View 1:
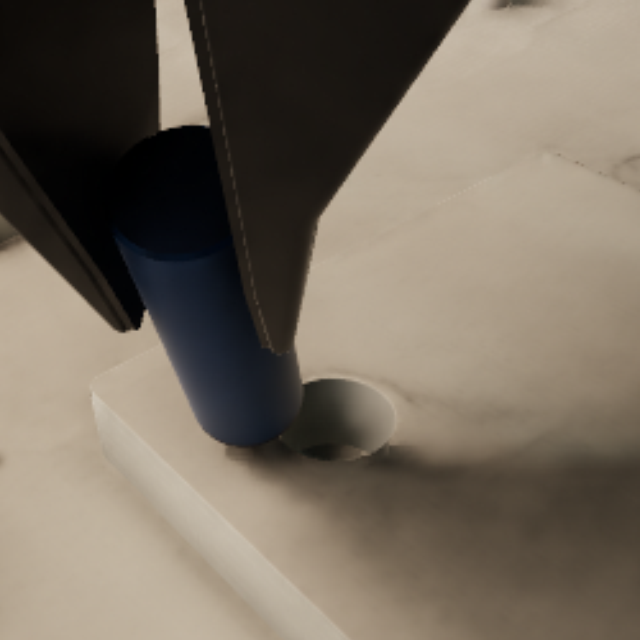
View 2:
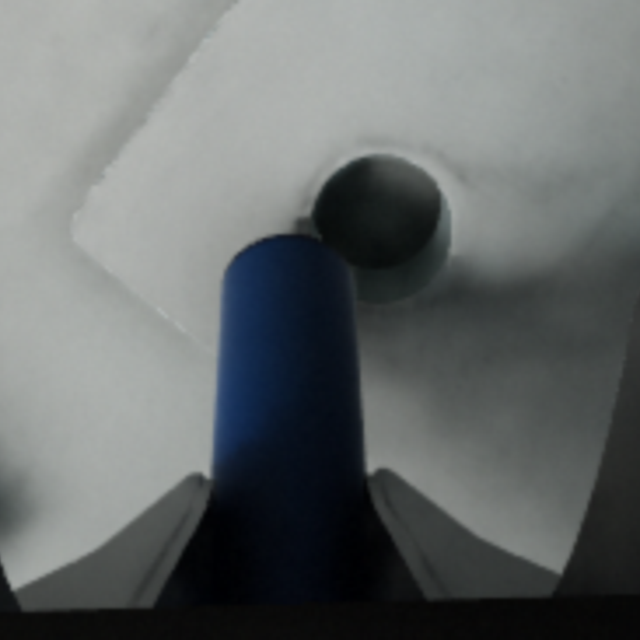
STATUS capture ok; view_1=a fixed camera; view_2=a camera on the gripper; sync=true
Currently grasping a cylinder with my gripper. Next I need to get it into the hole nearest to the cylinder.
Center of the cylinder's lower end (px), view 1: (247, 396)
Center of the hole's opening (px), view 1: (333, 417)
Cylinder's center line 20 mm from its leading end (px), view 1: (226, 329)
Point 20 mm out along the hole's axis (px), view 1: (335, 304)
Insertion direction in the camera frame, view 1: [0.08, 0.74, 0.67]
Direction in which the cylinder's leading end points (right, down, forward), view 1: [0.16, 0.39, 0.91]
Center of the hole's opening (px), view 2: (381, 228)
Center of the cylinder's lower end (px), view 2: (287, 286)
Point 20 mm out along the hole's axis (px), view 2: (389, 276)
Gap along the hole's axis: 0.63 cm
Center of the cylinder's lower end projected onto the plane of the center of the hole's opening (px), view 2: (288, 270)
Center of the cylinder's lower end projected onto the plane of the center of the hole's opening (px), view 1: (249, 429)

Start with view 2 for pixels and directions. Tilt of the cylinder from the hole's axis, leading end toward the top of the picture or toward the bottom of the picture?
Up

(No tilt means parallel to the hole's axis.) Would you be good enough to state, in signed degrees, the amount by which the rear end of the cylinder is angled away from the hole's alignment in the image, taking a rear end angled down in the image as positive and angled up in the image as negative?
+24.7°

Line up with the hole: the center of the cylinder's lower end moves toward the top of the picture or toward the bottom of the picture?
Up

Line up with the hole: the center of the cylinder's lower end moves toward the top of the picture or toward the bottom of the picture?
Up

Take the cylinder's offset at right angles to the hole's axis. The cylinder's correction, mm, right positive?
11.3 mm

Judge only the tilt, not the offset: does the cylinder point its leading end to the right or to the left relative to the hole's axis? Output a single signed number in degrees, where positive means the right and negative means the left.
-1.3

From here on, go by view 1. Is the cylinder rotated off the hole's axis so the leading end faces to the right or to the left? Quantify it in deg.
4.4° right

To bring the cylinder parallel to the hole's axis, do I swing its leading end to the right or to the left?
Left
